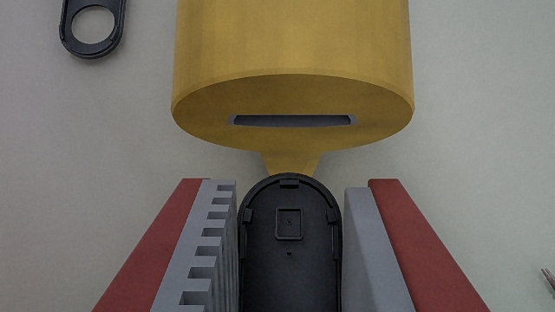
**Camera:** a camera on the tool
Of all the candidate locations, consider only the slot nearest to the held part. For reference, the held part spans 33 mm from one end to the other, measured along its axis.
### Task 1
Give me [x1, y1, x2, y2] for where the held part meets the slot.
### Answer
[150, 32, 430, 312]
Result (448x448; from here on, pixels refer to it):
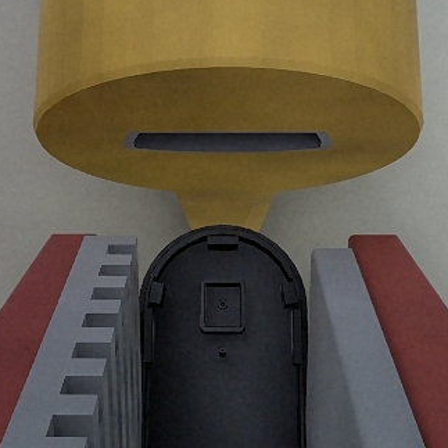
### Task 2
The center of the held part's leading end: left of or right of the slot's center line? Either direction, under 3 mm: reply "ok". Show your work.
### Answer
Leading end at (222, 224), slot at (227, 142)
Gap along the axis ≈ 5.9 mm
Pushed straight in, it lands at (222, 159)
Its miss has a component of 4.4 px left
Scale that way ≈ 11.66 px/mm
Offset = 4.4 / 11.66 = 0.4 mm
Answer: ok
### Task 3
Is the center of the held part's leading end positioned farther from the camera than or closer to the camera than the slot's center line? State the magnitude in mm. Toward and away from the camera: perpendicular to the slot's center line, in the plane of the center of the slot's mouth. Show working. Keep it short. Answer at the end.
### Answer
Leading end at (222, 224), slot at (227, 142)
Gap along the axis ≈ 5.9 mm
Pushed straight in, it lands at (222, 159)
Its miss has a component of 16.9 px farther from the camera
Scale that way ≈ 3.69 px/mm
Offset = 16.9 / 3.69 = 4.6 mm
Answer: 4.6 mm farther
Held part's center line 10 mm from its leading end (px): (222, 340)
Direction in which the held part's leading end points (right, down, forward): [0.01, -0.96, 0.29]
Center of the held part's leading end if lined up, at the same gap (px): (227, 211)
